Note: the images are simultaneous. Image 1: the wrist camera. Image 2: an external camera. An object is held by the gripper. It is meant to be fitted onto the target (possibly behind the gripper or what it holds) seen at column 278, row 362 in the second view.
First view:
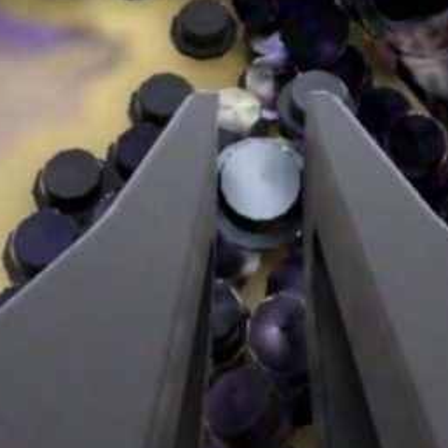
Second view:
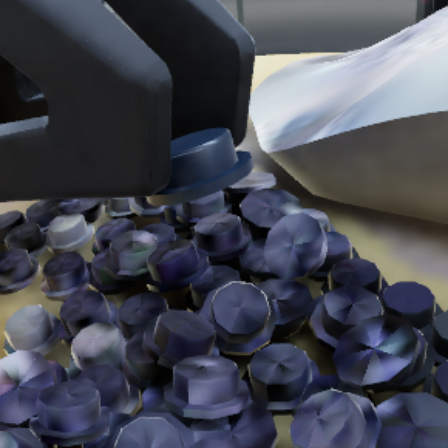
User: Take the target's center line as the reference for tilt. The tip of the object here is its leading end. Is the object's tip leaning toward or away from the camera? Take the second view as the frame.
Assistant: It's leaning toward the camera.
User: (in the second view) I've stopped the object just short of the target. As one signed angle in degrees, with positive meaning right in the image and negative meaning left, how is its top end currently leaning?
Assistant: -8.4°
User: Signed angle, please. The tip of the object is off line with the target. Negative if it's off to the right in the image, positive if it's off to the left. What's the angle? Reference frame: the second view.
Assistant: -8.4°
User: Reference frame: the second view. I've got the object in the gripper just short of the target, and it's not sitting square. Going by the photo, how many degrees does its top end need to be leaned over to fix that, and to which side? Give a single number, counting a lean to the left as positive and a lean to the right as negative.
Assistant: -8.4°
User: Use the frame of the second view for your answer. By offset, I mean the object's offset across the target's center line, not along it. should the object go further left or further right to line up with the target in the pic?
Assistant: further right
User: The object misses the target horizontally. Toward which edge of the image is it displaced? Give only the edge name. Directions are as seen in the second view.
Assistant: left
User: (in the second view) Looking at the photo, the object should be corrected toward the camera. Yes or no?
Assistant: No
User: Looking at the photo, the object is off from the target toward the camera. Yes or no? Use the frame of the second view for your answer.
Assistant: Yes
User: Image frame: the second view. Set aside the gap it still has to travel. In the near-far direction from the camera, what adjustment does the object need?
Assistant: Move it farther from the camera.
